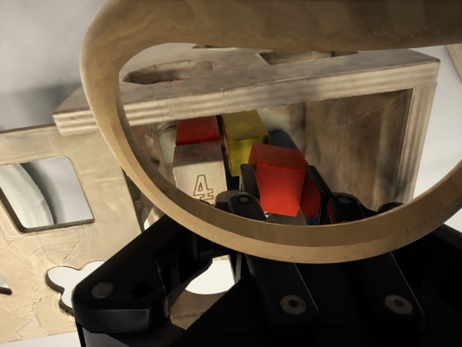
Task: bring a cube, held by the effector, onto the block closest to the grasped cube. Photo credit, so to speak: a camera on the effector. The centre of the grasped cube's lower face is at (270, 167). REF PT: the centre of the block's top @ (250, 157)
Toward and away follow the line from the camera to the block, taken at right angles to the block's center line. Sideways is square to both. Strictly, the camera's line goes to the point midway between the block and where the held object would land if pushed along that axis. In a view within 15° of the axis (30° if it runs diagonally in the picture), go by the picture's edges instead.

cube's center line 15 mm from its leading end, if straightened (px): (276, 180)
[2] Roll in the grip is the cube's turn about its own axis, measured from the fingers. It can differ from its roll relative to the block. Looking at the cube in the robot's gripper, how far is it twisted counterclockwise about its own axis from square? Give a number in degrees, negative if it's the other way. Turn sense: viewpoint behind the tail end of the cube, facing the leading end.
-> -9
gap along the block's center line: 25 mm
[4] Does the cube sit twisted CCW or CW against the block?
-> It sits twisted 16° CW.
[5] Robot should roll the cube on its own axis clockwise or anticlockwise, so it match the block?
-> anticlockwise
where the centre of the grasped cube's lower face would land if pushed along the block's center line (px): (262, 148)
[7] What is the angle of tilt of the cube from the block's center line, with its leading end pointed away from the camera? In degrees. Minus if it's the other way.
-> 4
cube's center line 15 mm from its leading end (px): (274, 179)
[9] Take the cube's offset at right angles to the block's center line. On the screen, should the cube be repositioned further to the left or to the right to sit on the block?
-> It should be repositioned further to the left.
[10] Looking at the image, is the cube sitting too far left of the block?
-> No
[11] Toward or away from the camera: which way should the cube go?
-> Away from the camera
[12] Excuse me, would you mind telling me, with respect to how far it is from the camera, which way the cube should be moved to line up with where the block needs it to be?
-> Farther from the camera
